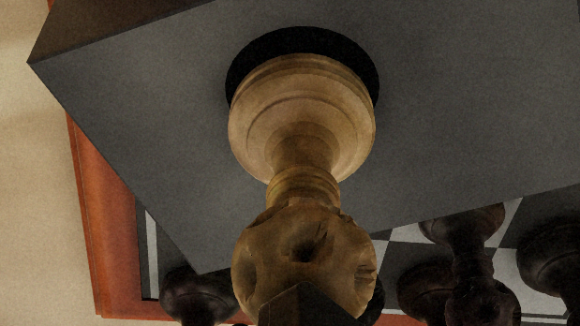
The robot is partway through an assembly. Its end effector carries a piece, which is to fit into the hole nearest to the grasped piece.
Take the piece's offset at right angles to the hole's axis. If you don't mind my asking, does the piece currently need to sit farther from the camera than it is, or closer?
closer
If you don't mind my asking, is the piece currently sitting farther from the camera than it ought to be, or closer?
farther
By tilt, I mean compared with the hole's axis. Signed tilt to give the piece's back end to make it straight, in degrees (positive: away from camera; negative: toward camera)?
+8.4°
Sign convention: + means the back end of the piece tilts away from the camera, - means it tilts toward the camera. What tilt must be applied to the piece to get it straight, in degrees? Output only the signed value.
+8.4
